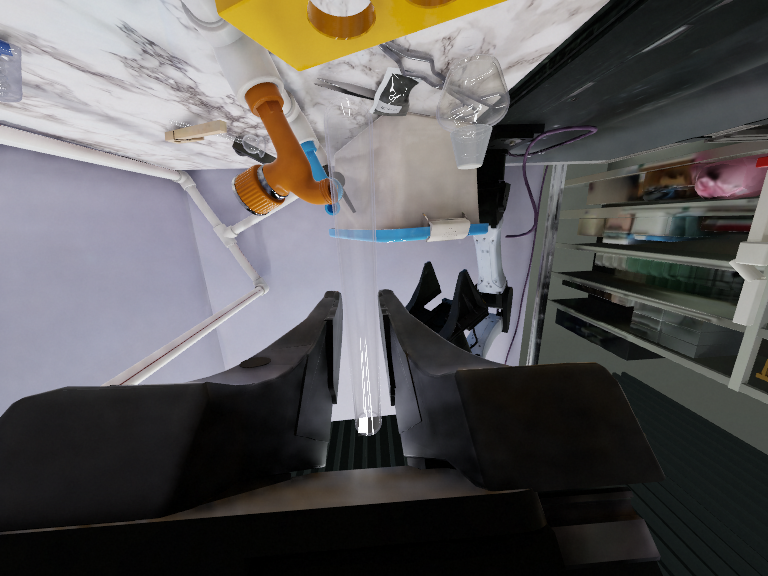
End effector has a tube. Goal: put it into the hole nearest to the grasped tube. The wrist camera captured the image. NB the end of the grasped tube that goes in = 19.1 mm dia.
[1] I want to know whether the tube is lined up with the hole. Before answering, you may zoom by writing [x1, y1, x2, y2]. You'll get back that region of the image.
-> [170, 0, 560, 390]
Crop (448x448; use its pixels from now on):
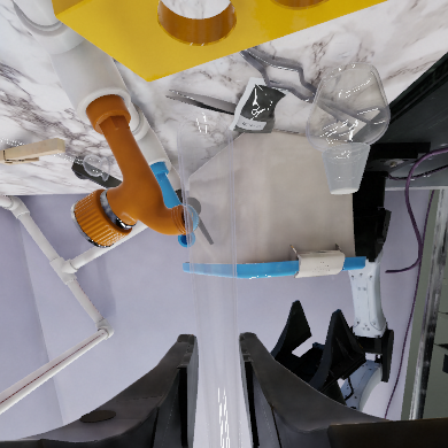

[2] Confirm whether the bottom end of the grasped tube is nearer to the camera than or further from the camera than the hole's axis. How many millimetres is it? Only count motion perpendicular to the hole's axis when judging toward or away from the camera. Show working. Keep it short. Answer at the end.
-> Leading end at [202, 108], hole at [197, 19]
Gap along the axis ≈ 18.3 mm
Pushed straight in, it lands at [198, 43]
Its miss has a component of 24.4 px further from the camera
Scale that way ≈ 2.35 px/mm
Offset = 24.4 / 2.35 = 10.4 mm
So: 10.4 mm further

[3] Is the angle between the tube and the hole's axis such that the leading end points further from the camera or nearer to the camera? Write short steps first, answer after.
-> If it were straight, the tube would be seen about 68° from end-on
It's seen about 82° from end-on
Its back end leans 82 - 68 = 14° further from the camera, so its leading end points nearer to the camera
So: nearer

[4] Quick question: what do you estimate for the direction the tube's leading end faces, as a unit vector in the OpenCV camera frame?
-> [-0.01, -0.88, -0.48]

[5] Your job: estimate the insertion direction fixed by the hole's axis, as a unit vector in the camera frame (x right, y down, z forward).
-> [-0.04, -0.97, -0.24]
